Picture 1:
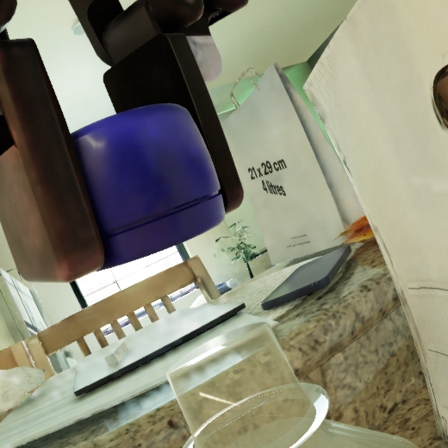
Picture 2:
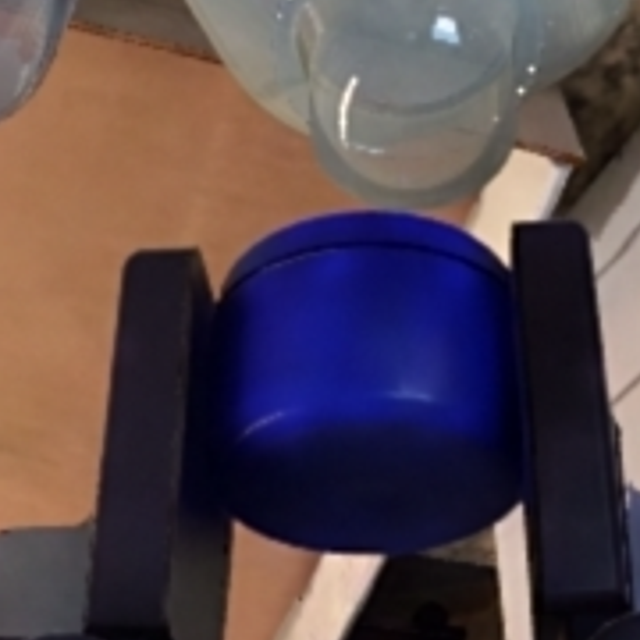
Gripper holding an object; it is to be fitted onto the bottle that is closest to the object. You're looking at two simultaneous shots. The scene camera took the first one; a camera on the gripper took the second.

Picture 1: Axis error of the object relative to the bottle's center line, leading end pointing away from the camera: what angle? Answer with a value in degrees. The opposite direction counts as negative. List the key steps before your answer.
If it were straight, the object would be seen about 95° from end-on
It's seen about 84° from end-on
Its tail end leans 95 - 84 = 11° nearer to the camera, so its leading end points further from the camera
Answer: 11

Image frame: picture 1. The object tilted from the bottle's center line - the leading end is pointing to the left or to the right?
left

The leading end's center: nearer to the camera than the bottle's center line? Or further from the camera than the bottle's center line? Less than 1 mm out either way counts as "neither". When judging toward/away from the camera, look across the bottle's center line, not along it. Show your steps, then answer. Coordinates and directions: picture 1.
Picture 1: leading end at (152, 244), bottle at (216, 348)
Picture 2: leading end at (368, 299), bottle at (414, 130)
Let g be the gap along the axis, d the offset away from picture 1's camera, and s the offset to the right in picture 1
s ≈ -2.1 mm
In picture 1 it looks 21.7 mm out along the axis: 0.98 g + 0.21 d = 21.7
In picture 2 it looks 16.2 mm out along the axis: 0.56 g - 0.66 d + 0.51 s = 16.2
Solving: g = 23.5 mm, d = -6.2 mm
Answer: nearer
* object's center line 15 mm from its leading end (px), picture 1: (122, 166)
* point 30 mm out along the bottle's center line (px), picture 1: (148, 213)
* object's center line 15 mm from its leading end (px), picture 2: (369, 430)
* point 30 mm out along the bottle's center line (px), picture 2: (427, 310)
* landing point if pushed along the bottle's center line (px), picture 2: (366, 161)
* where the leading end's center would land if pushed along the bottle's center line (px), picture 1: (209, 360)
